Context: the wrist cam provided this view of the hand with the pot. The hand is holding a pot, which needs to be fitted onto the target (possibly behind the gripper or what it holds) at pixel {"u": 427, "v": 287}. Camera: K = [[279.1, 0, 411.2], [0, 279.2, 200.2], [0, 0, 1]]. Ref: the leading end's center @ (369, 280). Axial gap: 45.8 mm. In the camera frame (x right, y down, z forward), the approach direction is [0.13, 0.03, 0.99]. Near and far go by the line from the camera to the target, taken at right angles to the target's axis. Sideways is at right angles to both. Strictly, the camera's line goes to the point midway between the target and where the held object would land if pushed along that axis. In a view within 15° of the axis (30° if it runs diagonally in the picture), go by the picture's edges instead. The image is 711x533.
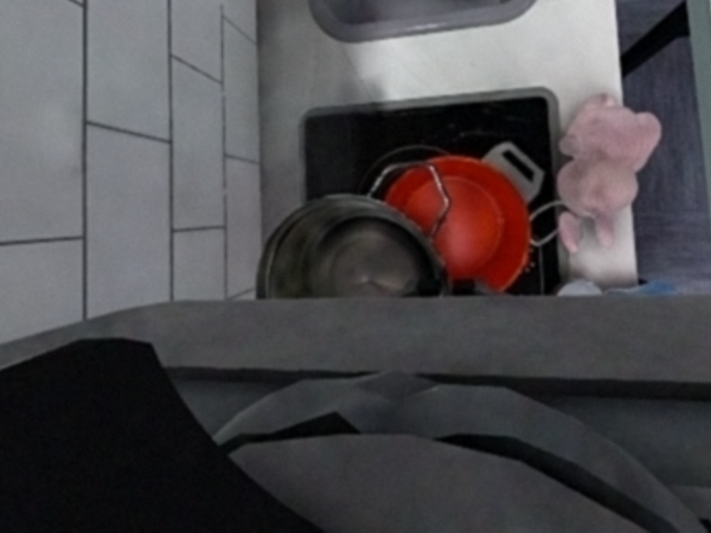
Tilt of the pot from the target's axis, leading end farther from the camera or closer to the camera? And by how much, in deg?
Closer, 7 deg
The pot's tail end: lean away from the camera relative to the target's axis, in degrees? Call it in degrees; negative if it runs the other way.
7
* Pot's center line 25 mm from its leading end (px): (350, 297)
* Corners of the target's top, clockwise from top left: (303, 117), (549, 95), (573, 487), (313, 467)
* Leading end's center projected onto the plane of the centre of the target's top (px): (387, 264)
